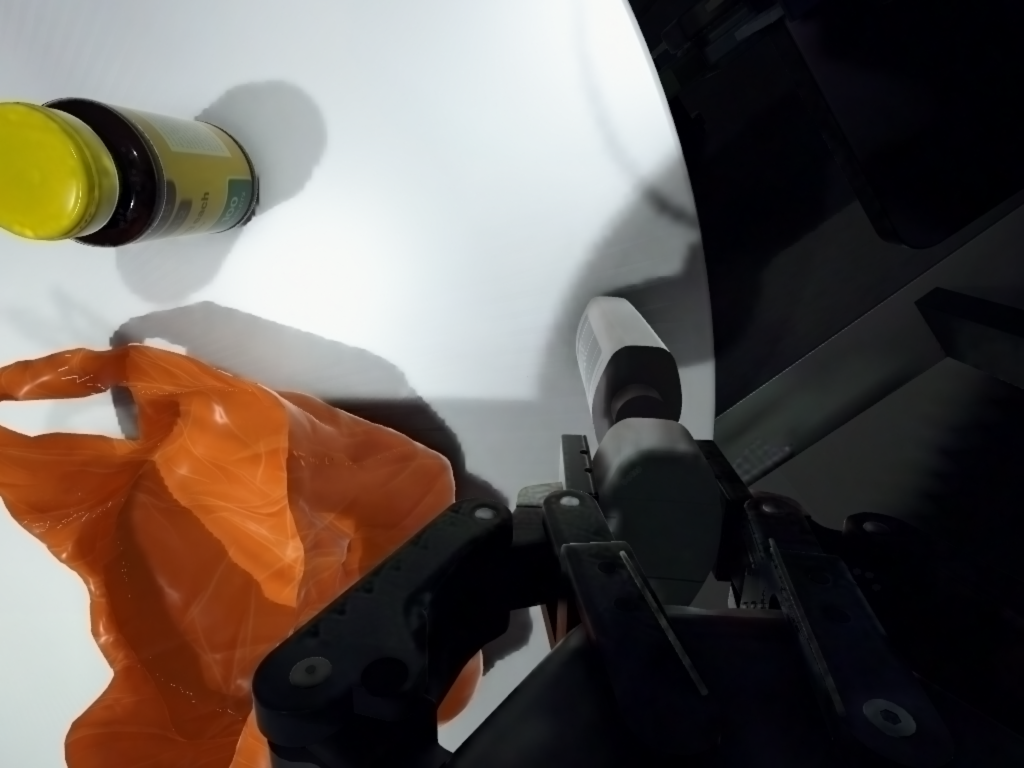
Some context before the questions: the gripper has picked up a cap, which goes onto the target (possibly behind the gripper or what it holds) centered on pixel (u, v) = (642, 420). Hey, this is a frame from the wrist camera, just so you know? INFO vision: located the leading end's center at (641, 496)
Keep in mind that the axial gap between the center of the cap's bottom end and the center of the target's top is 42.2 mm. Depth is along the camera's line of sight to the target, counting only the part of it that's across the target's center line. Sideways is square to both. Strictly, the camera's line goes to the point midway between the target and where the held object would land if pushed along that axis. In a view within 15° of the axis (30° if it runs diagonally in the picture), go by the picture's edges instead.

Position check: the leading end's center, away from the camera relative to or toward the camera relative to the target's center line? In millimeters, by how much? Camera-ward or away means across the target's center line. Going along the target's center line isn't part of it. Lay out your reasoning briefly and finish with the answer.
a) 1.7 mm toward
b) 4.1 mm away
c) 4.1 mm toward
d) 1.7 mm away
Leading end at (641, 496), target at (642, 420)
Gap along the axis ≈ 42.2 mm
Pushed straight on, it lands at (620, 433)
Its miss has a component of 4.8 px away from the camera
Scale that way ≈ 2.75 px/mm
Offset = 4.8 / 2.75 = 1.7 mm
Answer: d
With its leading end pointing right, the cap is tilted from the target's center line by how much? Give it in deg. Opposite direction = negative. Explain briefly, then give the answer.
Leading end at (641, 496)
20 mm back along its center line: (655, 538)
If it were straight, that would be at (655, 539)
The difference has a component of 0.6 px right
At about 4.3 px/mm, that's 0.6 / 4.3 = 0.1 mm
Its tail end leans asin(0.1 / 20) = 0° that way
Answer: 0
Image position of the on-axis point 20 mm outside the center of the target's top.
(653, 445)
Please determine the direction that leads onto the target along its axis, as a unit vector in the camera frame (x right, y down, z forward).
[0.04, -0.32, 0.95]
